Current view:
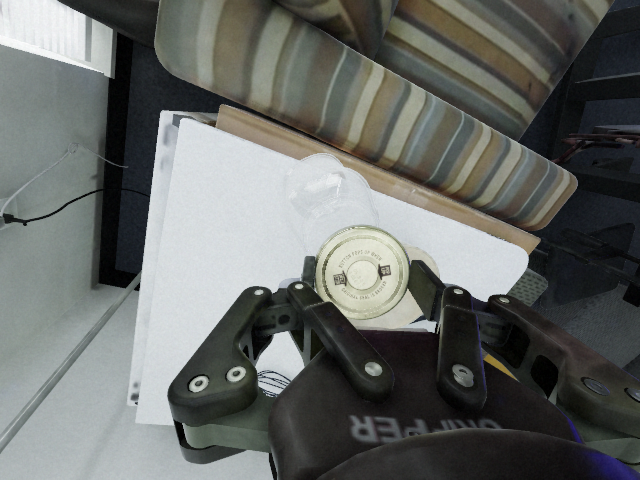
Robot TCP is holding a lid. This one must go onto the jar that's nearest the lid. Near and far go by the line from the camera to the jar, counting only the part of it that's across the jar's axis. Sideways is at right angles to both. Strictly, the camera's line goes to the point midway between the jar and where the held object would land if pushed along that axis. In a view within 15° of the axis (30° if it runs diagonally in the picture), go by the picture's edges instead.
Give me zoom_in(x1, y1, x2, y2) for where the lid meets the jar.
zoom_in(240, 160, 440, 360)
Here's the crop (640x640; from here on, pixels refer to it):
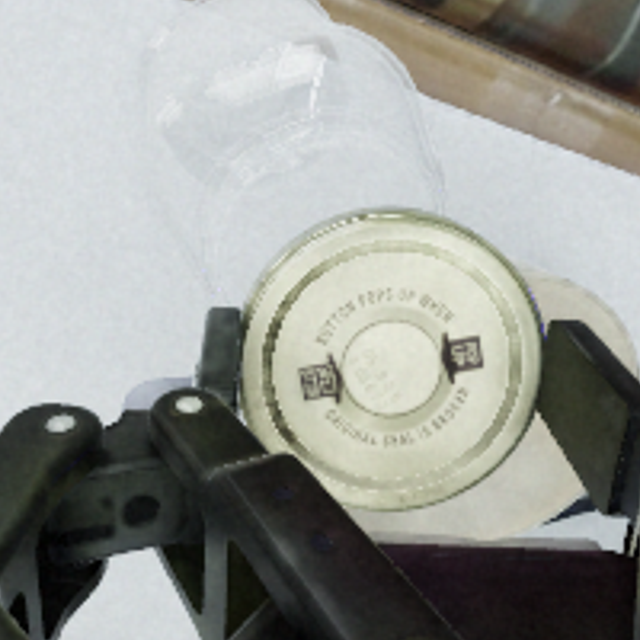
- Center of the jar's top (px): [332, 257]
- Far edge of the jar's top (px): [378, 349]
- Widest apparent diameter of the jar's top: 252 px
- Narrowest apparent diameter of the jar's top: 218 px
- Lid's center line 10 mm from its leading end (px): [392, 369]
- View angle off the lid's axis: 20 degrees
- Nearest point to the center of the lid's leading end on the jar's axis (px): [348, 290]
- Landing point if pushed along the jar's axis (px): [365, 319]
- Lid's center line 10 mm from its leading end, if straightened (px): [397, 381]
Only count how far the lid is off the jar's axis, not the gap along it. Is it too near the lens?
No
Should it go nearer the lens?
Yes
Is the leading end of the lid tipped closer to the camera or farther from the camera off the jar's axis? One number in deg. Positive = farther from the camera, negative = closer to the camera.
17
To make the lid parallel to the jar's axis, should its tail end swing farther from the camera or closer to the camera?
Farther
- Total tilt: 17 degrees
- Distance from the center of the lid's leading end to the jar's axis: 19.3 mm
